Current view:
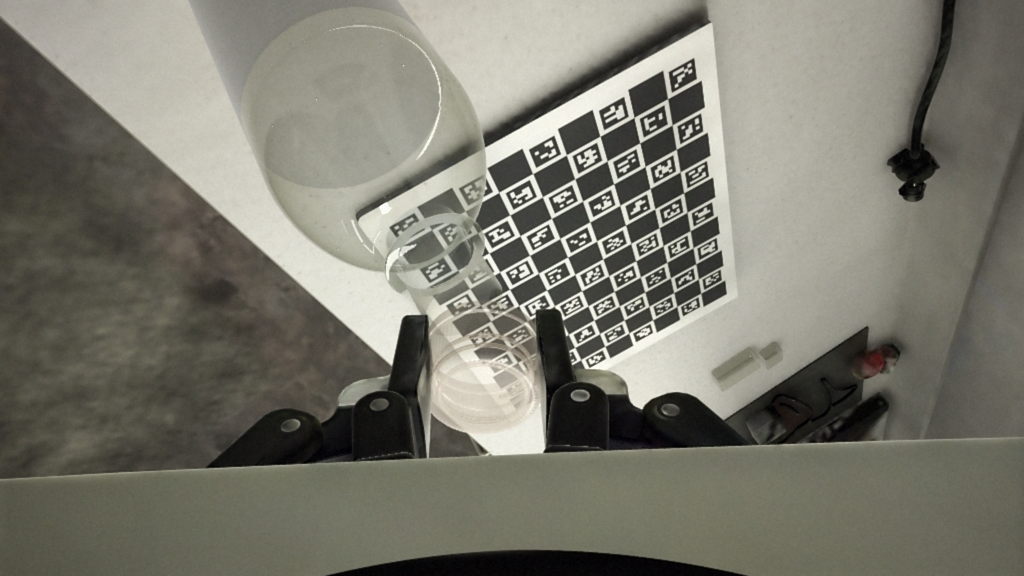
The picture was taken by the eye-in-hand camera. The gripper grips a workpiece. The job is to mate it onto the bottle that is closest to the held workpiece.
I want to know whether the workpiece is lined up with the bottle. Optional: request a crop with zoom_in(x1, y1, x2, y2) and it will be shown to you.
zoom_in(310, 160, 580, 430)
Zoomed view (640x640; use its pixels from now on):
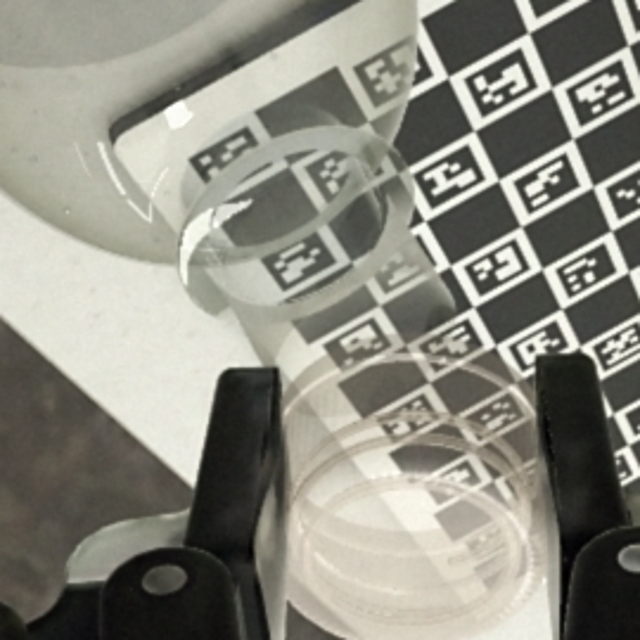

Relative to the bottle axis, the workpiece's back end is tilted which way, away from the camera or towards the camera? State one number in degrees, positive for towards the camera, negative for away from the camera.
17

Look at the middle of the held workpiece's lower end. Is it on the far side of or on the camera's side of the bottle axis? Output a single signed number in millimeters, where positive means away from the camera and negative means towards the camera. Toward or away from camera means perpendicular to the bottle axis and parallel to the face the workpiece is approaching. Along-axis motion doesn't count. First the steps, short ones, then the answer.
Leading end at (409, 436), bottle at (304, 241)
Gap along the axis ≈ 30.4 mm
Pushed straight on, it lands at (306, 258)
Its miss has a component of 16.7 px away from the camera
Scale that way ≈ 5.23 px/mm
Offset = 16.7 / 5.23 = 3.2 mm
Answer: 3.2
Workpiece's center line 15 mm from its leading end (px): (410, 532)
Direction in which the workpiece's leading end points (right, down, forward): [-0.04, -0.63, 0.77]
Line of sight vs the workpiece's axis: 43 degrees
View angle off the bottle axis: 50 degrees
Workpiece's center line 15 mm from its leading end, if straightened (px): (467, 536)
